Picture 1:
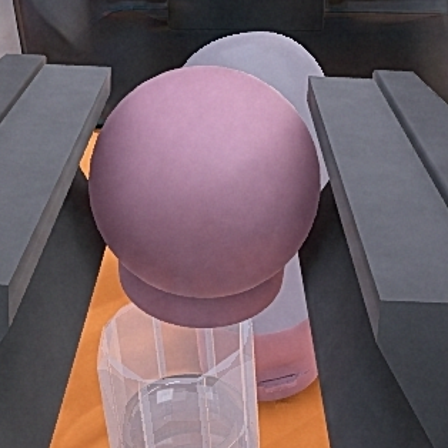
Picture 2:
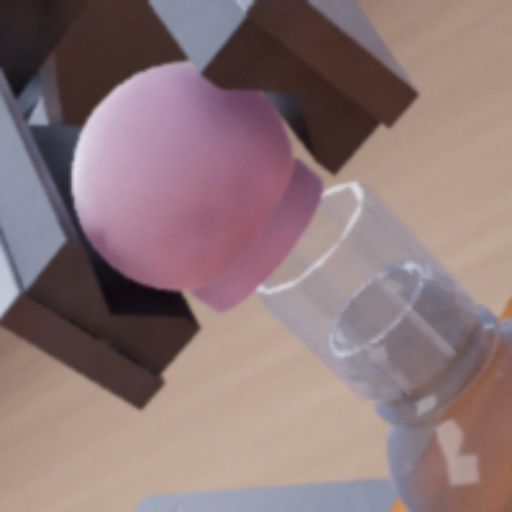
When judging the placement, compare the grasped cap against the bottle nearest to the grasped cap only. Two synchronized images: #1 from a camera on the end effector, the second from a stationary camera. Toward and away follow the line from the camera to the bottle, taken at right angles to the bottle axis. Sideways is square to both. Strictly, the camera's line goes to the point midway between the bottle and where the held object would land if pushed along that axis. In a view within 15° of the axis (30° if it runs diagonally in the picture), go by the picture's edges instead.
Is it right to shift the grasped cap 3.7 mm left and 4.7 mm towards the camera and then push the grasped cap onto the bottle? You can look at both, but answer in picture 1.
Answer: Not yet. Tilt the grasped cap's tail end 6° left and 5° away from the camera, pivoting on its leading end. Then make that move, and slide it straight on.
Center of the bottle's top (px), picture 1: [175, 333]
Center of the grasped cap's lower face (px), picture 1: [201, 270]
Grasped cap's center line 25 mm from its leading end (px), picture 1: [208, 87]
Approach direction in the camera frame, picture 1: [0.06, 0.88, 0.47]
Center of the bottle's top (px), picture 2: [307, 238]
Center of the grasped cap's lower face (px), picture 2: [267, 245]
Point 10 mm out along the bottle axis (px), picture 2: [252, 183]
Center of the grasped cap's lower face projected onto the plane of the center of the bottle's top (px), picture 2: [294, 272]
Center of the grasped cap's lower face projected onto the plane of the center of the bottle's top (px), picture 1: [204, 304]

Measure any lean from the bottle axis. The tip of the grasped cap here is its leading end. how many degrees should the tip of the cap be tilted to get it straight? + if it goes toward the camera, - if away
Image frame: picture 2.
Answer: -5°

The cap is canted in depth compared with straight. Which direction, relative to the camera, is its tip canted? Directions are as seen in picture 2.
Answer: Toward the camera
